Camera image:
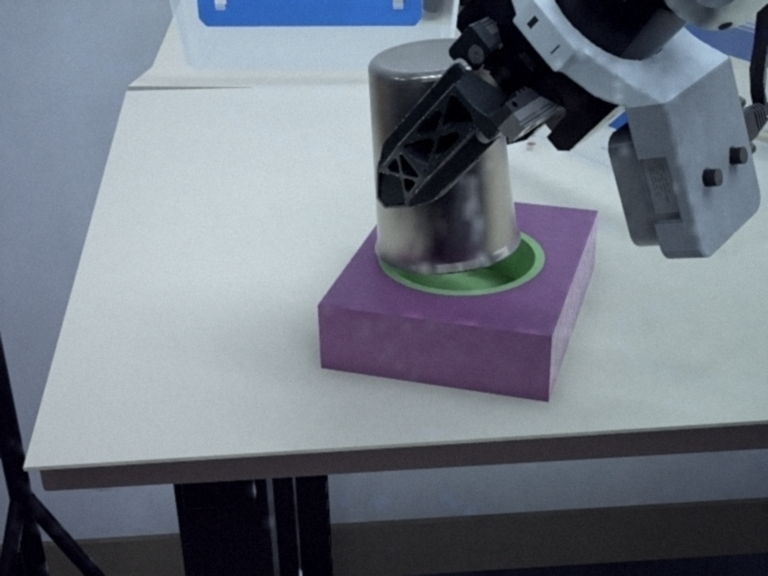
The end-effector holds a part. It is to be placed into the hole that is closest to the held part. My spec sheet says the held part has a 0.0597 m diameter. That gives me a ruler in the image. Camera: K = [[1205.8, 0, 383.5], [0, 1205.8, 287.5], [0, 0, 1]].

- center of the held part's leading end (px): (447, 241)
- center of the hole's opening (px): (461, 255)
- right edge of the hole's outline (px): (535, 255)
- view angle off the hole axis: 63.2 degrees
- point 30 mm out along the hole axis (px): (461, 188)
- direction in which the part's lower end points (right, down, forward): [0.11, 0.89, 0.45]
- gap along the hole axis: 6 mm
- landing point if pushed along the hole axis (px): (447, 254)
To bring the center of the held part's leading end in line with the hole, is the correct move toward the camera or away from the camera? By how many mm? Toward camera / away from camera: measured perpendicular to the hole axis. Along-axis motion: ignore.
toward, 1 mm
